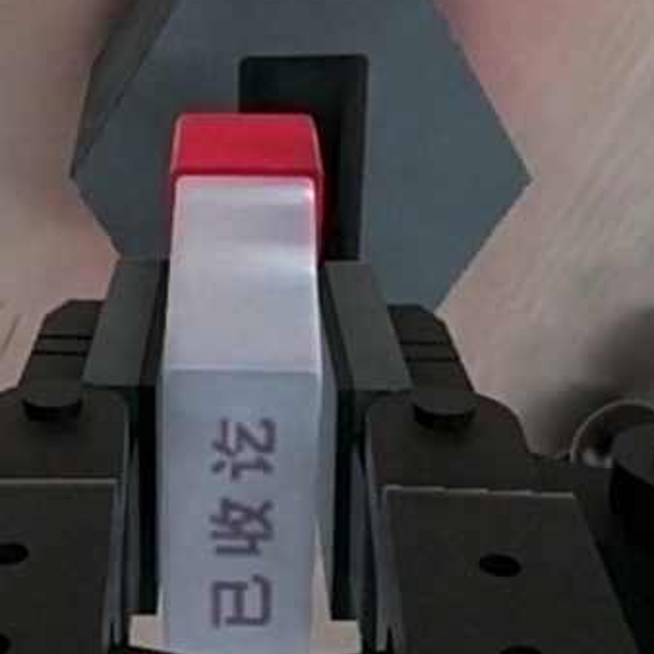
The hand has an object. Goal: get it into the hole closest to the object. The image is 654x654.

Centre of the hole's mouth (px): (300, 180)
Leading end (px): (241, 250)
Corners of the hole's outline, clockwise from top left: (238, 54), (369, 54), (357, 298), (235, 297)
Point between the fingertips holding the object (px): (243, 367)
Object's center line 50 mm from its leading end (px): (242, 454)
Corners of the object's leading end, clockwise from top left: (177, 111), (313, 114), (303, 382), (174, 378)
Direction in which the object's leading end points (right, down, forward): [0.05, -0.28, 0.96]
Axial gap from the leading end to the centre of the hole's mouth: 22.9 mm
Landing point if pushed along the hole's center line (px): (236, 179)
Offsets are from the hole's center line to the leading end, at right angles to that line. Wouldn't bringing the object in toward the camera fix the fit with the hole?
No
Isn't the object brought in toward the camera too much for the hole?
Yes
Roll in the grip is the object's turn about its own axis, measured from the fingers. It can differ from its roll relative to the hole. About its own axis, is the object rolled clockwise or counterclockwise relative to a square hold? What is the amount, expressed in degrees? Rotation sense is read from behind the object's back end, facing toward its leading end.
Clockwise, 1°
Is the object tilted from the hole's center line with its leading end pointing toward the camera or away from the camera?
Away
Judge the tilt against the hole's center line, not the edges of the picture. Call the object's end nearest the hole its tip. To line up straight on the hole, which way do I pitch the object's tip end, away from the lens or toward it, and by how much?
Toward the lens, 4°
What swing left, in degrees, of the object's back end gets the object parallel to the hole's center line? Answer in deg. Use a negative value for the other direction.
-1
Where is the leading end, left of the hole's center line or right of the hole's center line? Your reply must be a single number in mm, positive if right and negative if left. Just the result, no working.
-9.2
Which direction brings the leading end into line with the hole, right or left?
Right
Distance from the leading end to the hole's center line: 9.3 mm
